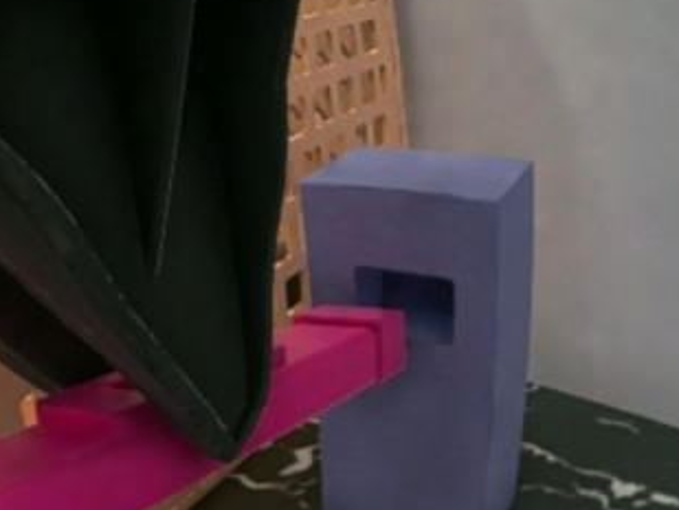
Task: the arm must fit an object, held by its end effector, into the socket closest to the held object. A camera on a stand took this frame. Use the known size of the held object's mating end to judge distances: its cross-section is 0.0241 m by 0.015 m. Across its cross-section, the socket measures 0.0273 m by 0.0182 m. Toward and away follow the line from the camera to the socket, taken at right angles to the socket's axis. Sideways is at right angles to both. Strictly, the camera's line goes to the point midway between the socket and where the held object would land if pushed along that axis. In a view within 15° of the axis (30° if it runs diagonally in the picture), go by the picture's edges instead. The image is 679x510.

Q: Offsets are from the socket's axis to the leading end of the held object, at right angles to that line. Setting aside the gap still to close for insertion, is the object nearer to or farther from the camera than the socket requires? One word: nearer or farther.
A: farther
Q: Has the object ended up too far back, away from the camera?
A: Yes
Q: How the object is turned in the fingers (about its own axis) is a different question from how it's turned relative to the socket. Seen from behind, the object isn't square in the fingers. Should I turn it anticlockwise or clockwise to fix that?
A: anticlockwise
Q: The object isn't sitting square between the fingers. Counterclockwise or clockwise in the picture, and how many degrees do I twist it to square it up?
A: Counterclockwise, 4°
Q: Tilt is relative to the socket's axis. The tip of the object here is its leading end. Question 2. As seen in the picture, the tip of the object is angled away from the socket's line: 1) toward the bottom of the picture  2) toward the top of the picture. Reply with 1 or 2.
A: 1
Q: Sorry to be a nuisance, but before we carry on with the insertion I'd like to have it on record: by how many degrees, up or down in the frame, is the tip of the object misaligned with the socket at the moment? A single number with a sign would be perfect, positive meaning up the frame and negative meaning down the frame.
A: -10°
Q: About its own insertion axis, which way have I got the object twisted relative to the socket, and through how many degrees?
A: Counterclockwise, through 6 degrees.
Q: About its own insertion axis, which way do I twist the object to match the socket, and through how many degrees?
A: Clockwise, through 6 degrees.
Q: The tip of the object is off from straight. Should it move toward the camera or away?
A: toward
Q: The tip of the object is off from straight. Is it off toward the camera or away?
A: away
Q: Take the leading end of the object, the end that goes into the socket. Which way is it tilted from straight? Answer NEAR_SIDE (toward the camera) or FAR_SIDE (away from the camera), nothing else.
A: FAR_SIDE
